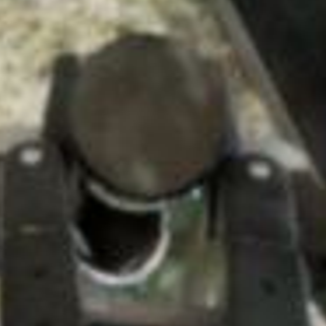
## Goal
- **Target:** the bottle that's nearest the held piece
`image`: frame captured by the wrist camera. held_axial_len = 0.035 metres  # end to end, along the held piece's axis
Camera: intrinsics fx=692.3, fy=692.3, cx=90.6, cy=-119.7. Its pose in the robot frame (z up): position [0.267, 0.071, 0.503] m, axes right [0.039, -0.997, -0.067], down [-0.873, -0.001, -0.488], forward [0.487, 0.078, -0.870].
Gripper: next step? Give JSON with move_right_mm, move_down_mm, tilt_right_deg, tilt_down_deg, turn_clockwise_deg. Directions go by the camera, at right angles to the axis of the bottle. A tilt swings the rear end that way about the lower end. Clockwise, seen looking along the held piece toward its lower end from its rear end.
{"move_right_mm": -7.5, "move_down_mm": 14.6, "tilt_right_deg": -3, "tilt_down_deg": -1, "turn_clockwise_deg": 0}
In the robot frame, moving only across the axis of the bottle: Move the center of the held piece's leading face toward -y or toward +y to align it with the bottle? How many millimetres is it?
6.9 mm +y
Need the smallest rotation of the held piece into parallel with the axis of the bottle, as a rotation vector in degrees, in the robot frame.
[-3, 1, 0]
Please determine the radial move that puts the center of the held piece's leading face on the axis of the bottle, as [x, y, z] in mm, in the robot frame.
[-14.9, 6.9, 0.0]
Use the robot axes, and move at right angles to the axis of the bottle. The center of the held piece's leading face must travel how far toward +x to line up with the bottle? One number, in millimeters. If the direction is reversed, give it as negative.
-14.9
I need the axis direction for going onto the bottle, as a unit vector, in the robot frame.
[0.00, 0.00, -1.00]
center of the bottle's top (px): (111, 215)
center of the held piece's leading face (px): (138, 138)
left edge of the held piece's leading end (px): (72, 138)
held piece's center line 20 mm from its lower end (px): (143, 124)
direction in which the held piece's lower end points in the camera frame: [0.01, 0.47, 0.88]
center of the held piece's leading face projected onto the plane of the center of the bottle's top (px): (139, 155)
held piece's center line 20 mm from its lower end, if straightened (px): (137, 122)
